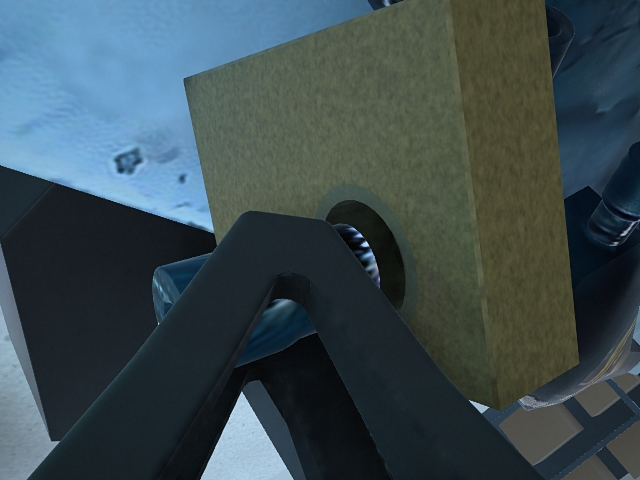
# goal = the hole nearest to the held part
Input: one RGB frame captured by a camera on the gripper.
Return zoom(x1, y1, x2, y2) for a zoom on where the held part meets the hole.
zoom(250, 110, 510, 370)
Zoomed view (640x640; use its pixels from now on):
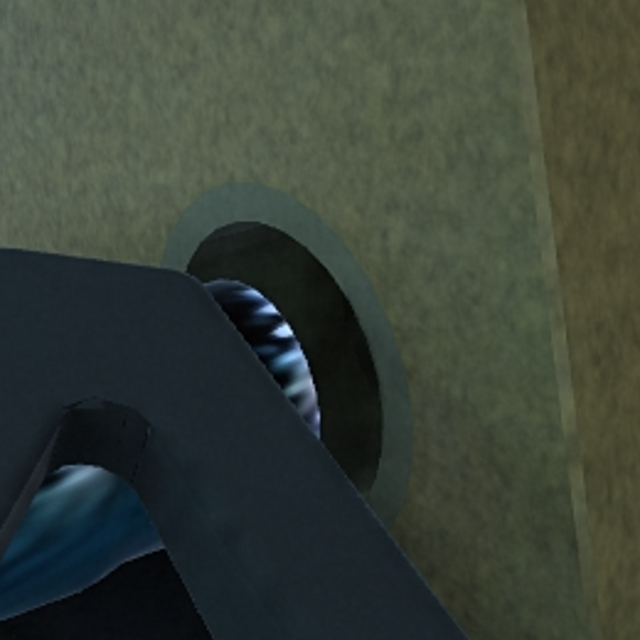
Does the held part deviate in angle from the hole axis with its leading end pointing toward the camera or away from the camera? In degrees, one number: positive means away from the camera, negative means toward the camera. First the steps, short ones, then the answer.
Leading end at [251, 391]
10 mm back along its center line: [130, 429]
If it were straight, that would be at [135, 431]
The difference has a component of 4.0 px away from the camera
At about 7.48 px/mm, that's 4.0 / 7.48 = 0.5 mm
Its tail end leans asin(0.5 / 10) = 3° that way, so its leading end points toward the camera
Answer: -3
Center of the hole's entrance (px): [272, 377]
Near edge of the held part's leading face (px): [312, 369]
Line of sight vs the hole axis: 54 deg
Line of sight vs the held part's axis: 58 deg
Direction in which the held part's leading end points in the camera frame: [0.84, -0.23, 0.49]
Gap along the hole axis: 2.0 mm
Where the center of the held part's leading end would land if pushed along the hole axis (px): [272, 383]
